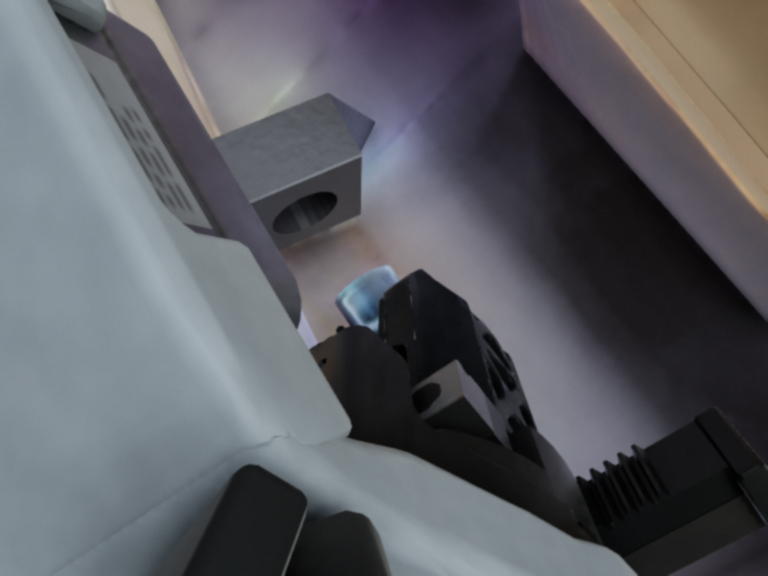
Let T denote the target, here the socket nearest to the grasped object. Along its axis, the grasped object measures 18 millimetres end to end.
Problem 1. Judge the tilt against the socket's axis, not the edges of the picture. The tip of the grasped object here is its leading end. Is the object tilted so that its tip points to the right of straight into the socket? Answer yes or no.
no
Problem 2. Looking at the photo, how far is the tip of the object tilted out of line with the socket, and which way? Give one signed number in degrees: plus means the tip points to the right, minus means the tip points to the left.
-6.9°
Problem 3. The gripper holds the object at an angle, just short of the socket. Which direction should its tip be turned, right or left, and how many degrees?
Right, 6.9 degrees
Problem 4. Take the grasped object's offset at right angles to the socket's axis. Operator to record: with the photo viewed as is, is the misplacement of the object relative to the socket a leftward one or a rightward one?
Rightward
